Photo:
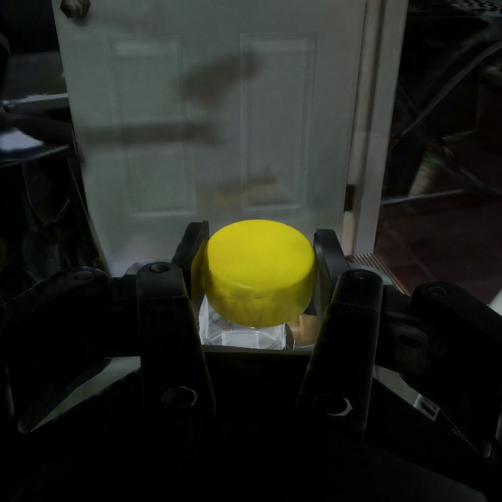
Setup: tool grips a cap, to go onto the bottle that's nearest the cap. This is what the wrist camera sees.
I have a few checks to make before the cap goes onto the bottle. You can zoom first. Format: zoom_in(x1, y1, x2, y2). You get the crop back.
zoom_in(130, 180, 370, 420)
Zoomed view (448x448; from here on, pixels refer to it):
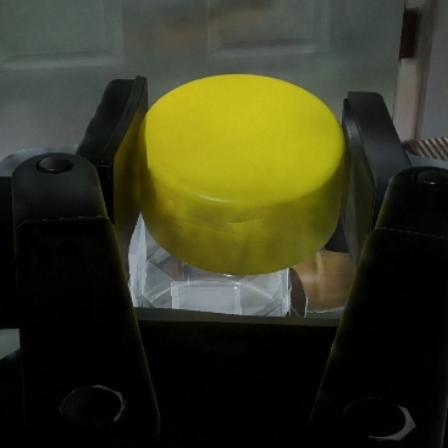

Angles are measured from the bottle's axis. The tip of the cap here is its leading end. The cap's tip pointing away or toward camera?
away

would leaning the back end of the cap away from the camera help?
yes

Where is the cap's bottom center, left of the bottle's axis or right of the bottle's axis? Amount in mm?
5.2 mm right

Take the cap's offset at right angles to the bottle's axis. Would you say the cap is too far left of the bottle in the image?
No

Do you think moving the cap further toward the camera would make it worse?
No
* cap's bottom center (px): [240, 204]
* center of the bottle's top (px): [209, 234]
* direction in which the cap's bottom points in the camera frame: [-0.01, 0.78, 0.63]
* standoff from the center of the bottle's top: 4.1 mm
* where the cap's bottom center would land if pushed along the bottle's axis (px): [239, 222]
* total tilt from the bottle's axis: 5.9°
